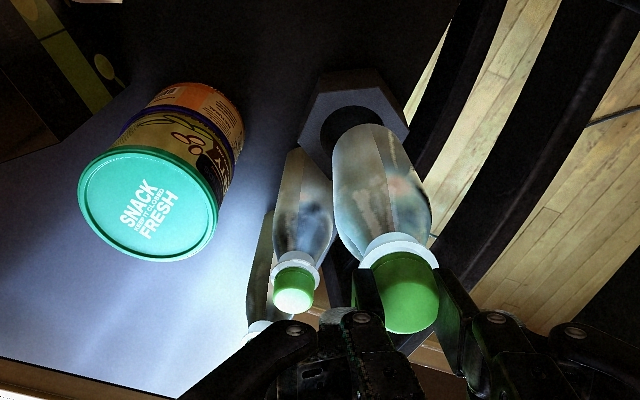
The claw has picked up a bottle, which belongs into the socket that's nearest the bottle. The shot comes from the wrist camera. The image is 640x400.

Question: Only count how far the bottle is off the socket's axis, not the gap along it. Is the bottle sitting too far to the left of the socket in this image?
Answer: No

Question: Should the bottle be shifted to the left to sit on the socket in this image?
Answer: Yes

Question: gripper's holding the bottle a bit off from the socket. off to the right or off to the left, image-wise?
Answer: to the right

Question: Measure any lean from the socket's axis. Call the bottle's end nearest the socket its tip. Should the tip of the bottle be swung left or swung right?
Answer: It should be swung right.

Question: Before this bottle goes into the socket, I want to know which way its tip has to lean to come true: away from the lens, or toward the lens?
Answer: Toward the lens

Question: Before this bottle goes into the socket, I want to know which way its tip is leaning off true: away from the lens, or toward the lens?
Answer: Away from the lens

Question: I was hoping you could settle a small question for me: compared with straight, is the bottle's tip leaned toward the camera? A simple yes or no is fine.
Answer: No
